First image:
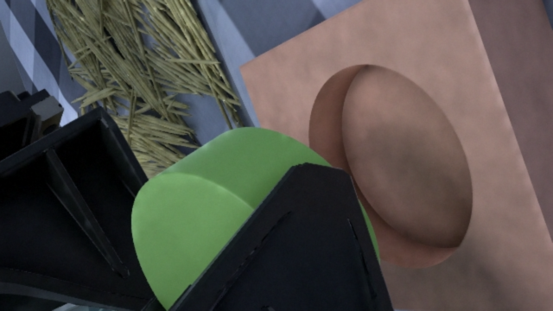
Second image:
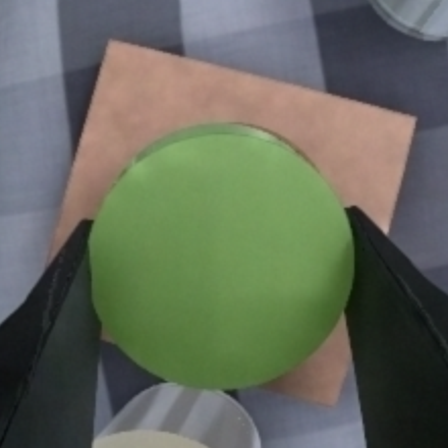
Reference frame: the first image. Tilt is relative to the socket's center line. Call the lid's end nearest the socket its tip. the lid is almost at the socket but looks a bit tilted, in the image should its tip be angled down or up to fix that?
its tip should be angled down.

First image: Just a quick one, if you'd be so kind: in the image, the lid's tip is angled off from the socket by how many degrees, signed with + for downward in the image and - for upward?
-11°

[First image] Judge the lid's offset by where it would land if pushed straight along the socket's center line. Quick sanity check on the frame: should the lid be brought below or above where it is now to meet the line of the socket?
Above

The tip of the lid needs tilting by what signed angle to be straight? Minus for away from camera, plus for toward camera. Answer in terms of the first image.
+8°

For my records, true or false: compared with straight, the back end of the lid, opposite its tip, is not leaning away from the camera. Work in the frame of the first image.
True
